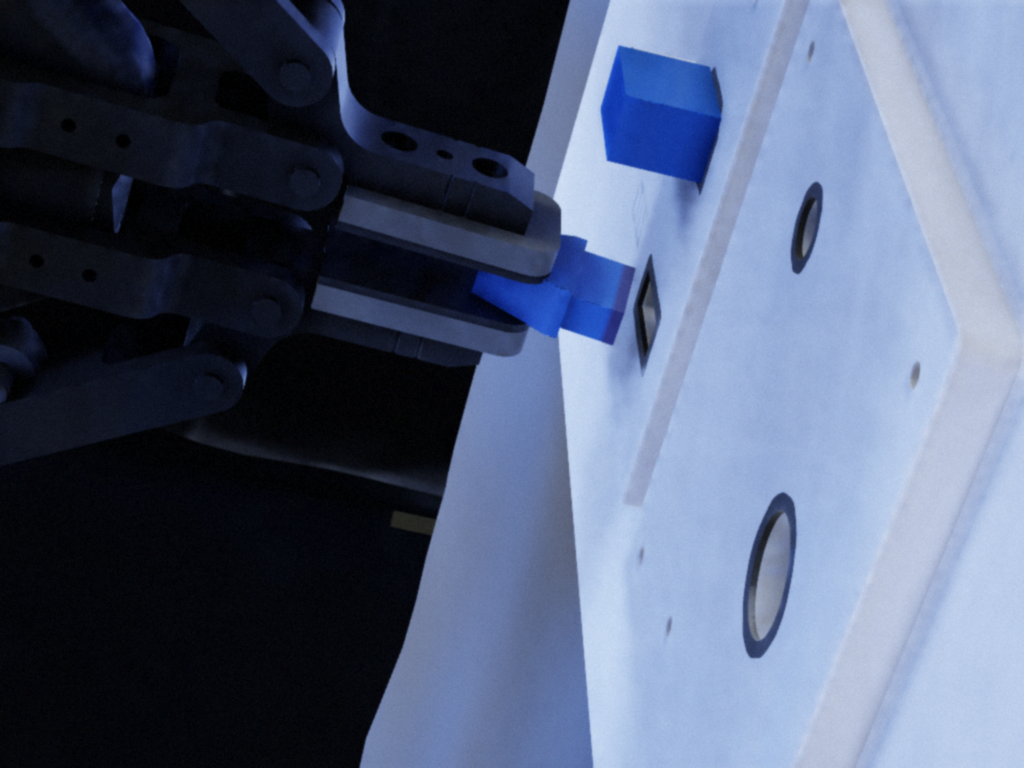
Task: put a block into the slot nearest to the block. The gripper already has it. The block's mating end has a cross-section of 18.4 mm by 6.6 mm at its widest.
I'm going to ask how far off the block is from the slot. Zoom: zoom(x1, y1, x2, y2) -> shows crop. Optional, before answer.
zoom(500, 210, 680, 390)
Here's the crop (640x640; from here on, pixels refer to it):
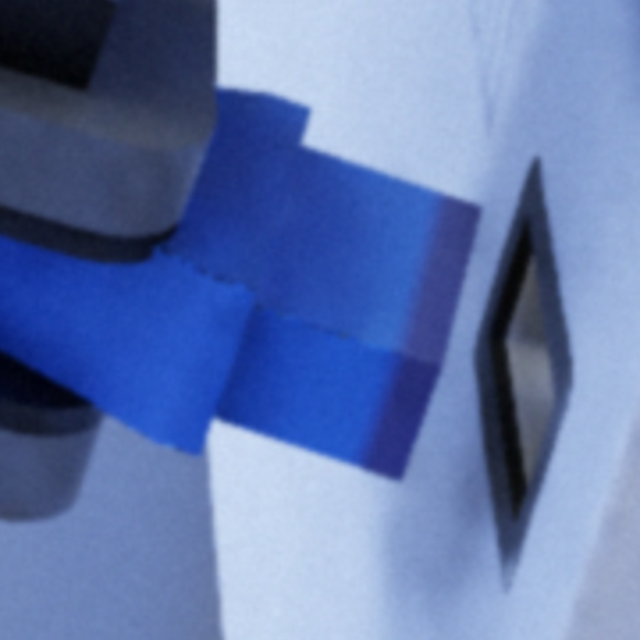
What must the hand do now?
Tilt the block's rear end 7 deg toward the bottom of the picture and 8 deg to the near side, pivoting on its leading end. Shift the block 3.0 mm to the far side. Then slide it straight in.
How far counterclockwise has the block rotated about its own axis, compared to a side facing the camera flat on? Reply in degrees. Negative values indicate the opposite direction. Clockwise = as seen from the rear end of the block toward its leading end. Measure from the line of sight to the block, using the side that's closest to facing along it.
-27
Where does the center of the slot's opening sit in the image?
(520, 366)
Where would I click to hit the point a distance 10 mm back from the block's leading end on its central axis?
(249, 277)
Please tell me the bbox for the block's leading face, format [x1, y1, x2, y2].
[401, 205, 483, 483]
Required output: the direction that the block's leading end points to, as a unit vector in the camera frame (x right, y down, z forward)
[0.95, 0.32, 0.01]
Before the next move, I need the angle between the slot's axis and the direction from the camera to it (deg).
79 deg
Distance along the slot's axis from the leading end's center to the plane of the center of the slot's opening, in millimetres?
4.6 mm
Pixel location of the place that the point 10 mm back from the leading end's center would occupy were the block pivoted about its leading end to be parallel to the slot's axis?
(246, 301)
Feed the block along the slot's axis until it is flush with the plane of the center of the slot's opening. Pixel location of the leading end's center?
(533, 361)
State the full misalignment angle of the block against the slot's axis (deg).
11 deg
